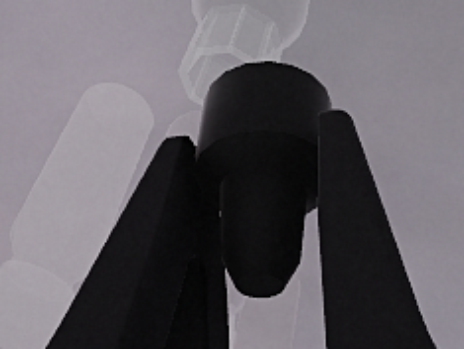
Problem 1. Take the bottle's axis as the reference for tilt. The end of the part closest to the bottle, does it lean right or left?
It leans left.
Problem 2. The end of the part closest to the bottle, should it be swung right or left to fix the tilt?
It should be swung right.
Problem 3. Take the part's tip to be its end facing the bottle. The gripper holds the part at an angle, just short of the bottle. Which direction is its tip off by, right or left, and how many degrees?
Left, 5.9 degrees
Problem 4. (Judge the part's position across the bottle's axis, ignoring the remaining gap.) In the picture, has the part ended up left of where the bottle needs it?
No
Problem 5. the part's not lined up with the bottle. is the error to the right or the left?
to the right
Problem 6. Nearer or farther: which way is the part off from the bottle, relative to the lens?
Farther
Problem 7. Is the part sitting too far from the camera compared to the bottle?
Yes
